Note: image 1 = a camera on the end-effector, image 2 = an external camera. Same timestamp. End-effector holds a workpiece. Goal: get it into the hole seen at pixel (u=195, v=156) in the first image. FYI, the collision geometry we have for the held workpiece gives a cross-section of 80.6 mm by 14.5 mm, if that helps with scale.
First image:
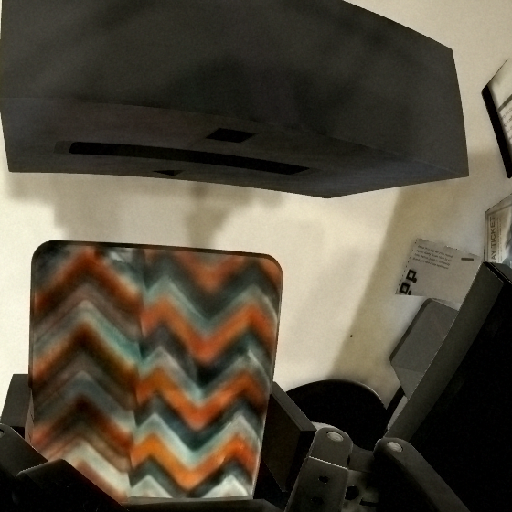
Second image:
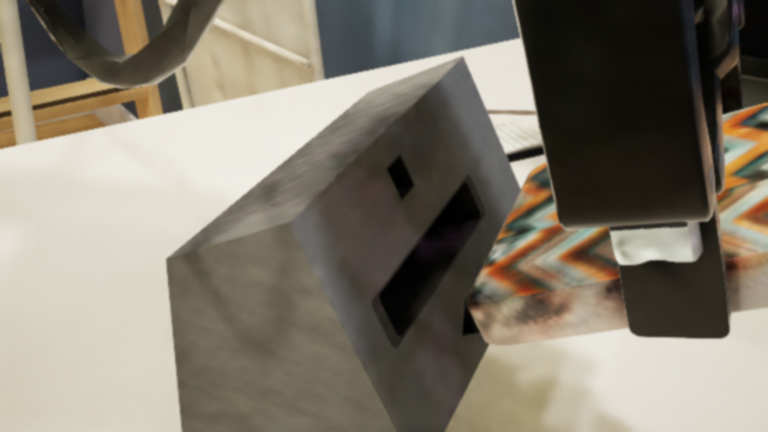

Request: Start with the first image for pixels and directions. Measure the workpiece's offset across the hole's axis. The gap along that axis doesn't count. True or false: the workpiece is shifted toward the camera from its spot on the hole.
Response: True
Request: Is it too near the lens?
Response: Yes
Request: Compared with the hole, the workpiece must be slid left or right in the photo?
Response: Right
